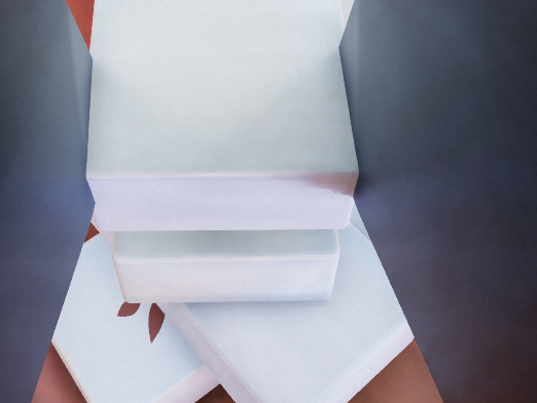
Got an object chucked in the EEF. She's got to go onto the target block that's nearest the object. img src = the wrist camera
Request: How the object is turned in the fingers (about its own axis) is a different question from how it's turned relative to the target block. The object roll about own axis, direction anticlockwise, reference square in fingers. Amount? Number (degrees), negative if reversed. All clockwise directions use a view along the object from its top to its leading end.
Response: -2
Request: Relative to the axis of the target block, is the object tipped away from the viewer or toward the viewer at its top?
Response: Toward
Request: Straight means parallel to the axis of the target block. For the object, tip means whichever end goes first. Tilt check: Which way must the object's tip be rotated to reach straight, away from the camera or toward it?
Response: The tip must be rotated 4° toward the camera.
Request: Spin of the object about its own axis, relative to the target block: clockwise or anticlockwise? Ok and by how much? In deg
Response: 1 degree clockwise
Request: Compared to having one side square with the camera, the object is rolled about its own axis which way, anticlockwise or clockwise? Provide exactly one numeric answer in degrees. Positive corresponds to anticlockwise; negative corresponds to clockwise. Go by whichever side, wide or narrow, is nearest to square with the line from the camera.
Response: -1
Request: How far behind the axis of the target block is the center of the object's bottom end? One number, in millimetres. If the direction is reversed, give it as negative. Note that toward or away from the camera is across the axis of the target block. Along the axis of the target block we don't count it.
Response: -4.0
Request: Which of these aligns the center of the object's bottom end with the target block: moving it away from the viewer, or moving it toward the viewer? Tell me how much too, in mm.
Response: 4.0 mm away
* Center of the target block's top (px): (221, 161)
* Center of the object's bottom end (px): (219, 119)
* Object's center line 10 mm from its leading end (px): (217, 76)
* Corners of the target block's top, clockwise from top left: (120, 81), (317, 74), (343, 257), (110, 263)
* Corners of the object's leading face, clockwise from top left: (112, 28), (324, 22), (348, 230), (96, 232)
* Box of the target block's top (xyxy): [110, 74, 343, 263]
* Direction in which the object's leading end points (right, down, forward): [0.06, 0.59, 0.80]
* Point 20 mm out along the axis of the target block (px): (218, 77)
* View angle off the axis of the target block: 31 degrees
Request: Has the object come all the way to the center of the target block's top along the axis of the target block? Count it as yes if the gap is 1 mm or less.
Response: No
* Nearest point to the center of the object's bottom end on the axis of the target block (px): (219, 94)
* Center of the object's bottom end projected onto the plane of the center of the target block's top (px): (221, 185)
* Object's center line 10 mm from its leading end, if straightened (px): (217, 71)
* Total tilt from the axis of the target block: 4 degrees
